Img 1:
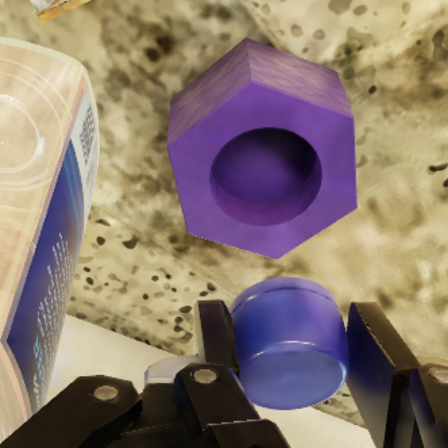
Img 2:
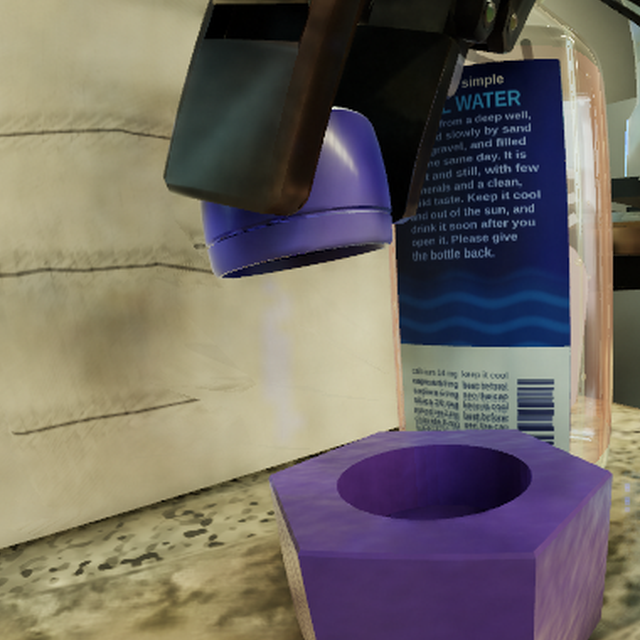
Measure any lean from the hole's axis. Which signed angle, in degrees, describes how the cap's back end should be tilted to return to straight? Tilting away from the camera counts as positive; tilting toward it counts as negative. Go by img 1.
-7°

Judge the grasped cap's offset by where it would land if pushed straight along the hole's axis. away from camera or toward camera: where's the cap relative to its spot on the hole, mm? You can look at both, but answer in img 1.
away from camera, 20 mm

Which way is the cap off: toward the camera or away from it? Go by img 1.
Away from the camera, 20 mm.

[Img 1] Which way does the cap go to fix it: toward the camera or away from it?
Toward the camera, 20 mm.
